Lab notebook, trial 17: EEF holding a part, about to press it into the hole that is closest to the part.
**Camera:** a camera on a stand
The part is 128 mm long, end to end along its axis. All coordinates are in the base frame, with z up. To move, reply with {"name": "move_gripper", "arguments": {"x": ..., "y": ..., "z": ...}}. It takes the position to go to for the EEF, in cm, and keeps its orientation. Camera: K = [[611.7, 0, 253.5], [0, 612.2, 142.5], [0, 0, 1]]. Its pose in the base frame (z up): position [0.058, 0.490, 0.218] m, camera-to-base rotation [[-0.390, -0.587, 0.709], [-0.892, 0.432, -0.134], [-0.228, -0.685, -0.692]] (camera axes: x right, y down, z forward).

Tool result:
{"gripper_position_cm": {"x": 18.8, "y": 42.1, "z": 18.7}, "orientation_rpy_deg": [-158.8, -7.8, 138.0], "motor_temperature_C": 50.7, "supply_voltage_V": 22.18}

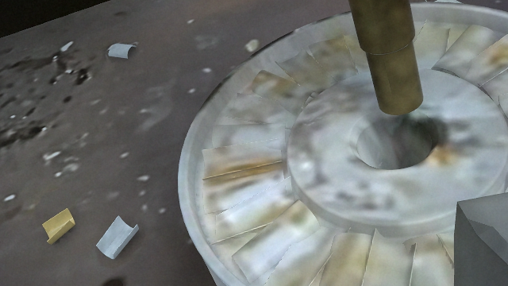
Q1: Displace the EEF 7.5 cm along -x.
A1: {"name": "move_gripper", "arguments": {"x": 11.3, "y": 42.1, "z": 18.7}}

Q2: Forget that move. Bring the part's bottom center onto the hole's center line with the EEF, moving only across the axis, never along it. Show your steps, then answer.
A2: Now at {"x": 18.8, "y": 42.1, "z": 18.7}
Move by {"x": -0.5, "y": 0.7, "z": 0.0}
x: 18.8 - 0.5 = 18.3
y: 42.1 + 0.7 = 42.8
z: 18.7 + 0.0 = 18.7
Final answer: {"name": "move_gripper", "arguments": {"x": 18.3, "y": 42.8, "z": 18.7}}
